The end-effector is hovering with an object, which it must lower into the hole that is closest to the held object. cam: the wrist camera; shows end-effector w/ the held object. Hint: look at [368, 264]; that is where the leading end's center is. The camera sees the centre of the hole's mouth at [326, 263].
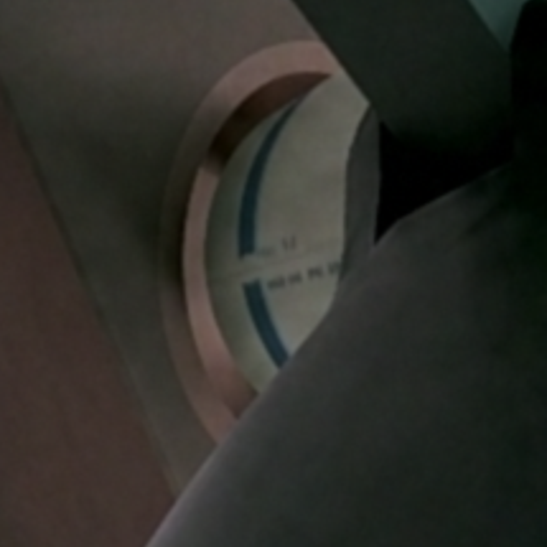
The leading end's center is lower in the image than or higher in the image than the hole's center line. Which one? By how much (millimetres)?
0.5 mm lower
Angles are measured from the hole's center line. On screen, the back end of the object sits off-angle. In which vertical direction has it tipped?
Up
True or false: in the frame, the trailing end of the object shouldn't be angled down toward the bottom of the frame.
False
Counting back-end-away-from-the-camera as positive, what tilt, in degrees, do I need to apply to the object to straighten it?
19 degrees
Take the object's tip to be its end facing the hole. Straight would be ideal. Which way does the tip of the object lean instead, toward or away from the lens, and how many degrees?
Away from the lens, 19°
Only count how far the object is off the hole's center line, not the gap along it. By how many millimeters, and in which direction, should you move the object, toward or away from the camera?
4.1 mm away from the camera
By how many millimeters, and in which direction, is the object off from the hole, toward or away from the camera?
4.1 mm toward the camera
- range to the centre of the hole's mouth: 23.4 cm
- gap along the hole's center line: 11.0 mm
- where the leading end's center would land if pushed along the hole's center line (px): [309, 267]
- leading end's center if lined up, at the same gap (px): [385, 260]
